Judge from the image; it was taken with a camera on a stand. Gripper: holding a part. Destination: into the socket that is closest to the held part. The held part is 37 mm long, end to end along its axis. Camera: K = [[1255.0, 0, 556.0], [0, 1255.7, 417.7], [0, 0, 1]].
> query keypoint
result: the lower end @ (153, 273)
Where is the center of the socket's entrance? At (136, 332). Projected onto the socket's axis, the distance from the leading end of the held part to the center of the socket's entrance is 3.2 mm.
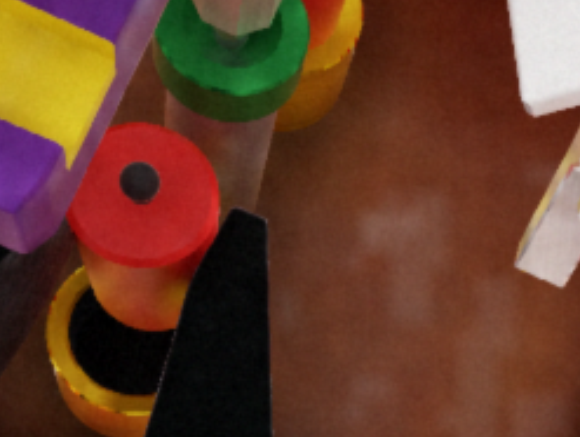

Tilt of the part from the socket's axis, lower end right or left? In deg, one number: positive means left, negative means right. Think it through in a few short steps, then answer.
Lower end at (153, 273)
30 mm back along its center line: (142, 199)
If it were straight, that would be at (155, 178)
The difference has a component of 13.2 px left
At about 11.1 px/mm, that's 13.2 / 11.1 = 1.2 mm
Its back end leans asin(1.2 / 30) = 2° that way, so its lower end points right
=> -2
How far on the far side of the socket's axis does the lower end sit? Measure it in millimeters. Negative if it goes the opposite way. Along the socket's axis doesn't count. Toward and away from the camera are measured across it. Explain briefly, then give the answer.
Lower end at (153, 273), socket at (136, 332)
Gap along the axis ≈ 3.2 mm
Pushed straight in, it lands at (153, 281)
Its miss has a component of 51.1 px to the far side
Scale that way ≈ 8.11 px/mm
Offset = 51.1 / 8.11 = 6.3 mm
=> 6.3
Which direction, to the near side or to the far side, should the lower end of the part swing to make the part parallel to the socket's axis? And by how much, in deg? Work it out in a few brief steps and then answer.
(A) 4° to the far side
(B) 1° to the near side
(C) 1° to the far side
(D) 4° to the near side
Lower end at (153, 273)
30 mm back along its center line: (142, 199)
If it were straight, that would be at (155, 178)
The difference has a component of 20.7 px to the near side
At about 10.01 px/mm, that's 20.7 / 10.01 = 2.1 mm
Its back end leans asin(2.1 / 30) = 4° that way, so its lower end points to the far side
=> D
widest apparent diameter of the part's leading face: 125 px
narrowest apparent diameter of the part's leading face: 116 px
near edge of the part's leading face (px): (154, 332)
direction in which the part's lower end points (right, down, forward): [-0.27, 0.12, 0.95]
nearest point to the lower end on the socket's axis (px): (136, 325)
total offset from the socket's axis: 6.6 mm
